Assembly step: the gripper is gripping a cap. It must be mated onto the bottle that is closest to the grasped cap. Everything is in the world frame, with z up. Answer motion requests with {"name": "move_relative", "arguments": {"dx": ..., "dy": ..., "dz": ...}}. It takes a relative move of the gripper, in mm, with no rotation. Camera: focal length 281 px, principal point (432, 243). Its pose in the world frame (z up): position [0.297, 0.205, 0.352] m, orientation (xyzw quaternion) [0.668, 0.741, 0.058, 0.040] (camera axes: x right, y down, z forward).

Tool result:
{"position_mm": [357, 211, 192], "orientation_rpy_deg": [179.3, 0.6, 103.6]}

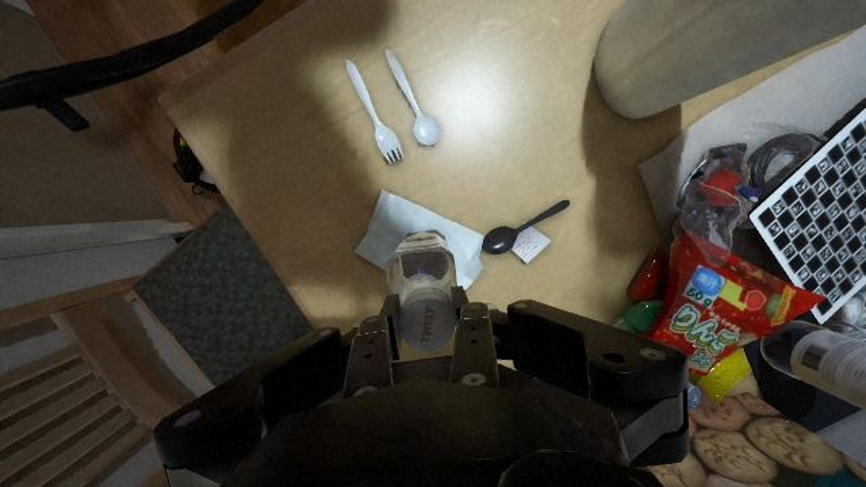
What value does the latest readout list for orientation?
[179.3, 0.6, 103.6]
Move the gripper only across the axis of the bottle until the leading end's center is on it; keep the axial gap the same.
{"name": "move_relative", "arguments": {"dx": 3, "dy": -5, "dz": 0}}
